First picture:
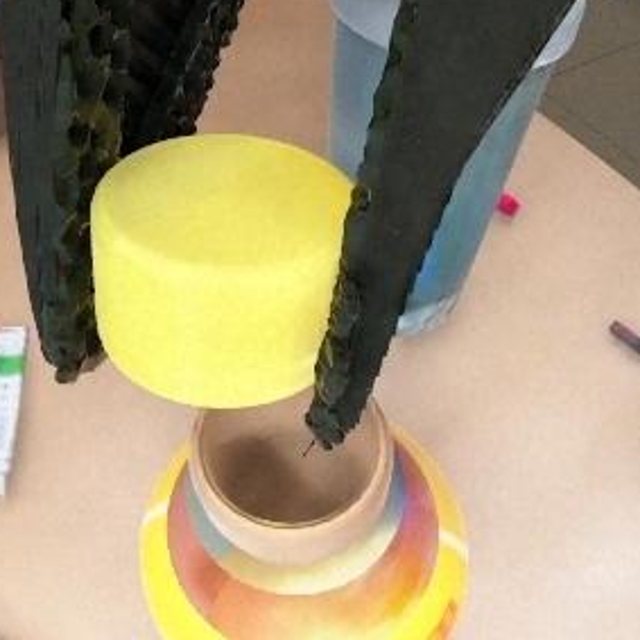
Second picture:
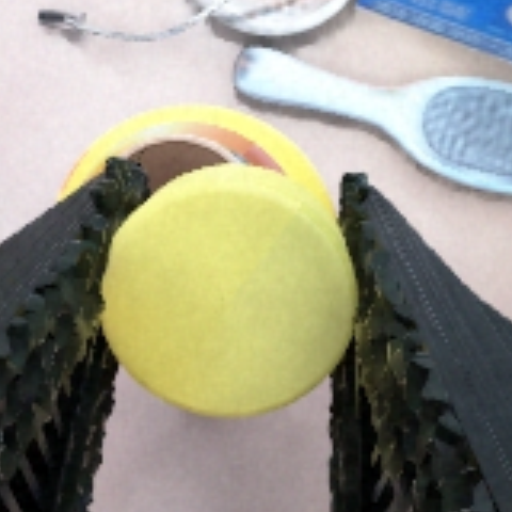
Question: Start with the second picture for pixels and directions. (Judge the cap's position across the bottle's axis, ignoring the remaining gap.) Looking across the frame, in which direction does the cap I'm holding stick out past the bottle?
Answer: To the right.
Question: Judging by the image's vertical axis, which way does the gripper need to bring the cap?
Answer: Up
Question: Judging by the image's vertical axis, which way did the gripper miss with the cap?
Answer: Down
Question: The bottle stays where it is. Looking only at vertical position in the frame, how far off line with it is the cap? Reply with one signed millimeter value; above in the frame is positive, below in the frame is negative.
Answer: -9.8 mm
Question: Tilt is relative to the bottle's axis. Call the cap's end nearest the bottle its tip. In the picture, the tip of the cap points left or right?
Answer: right
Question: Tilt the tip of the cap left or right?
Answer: Left
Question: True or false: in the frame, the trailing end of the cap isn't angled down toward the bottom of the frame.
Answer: False
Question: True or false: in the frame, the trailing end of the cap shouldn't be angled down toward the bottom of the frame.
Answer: True
